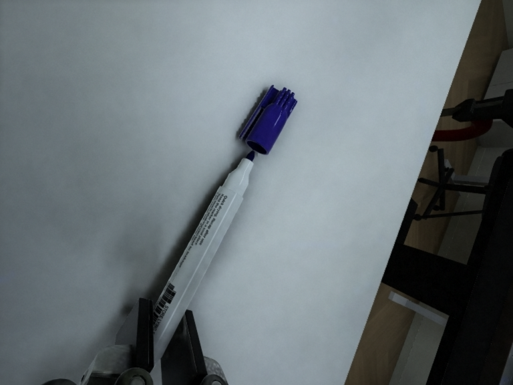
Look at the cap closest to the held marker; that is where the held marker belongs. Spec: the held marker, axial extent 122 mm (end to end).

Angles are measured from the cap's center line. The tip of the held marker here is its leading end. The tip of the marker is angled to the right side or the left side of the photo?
It is angled to the left side.
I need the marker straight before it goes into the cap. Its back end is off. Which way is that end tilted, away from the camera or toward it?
Toward the camera.
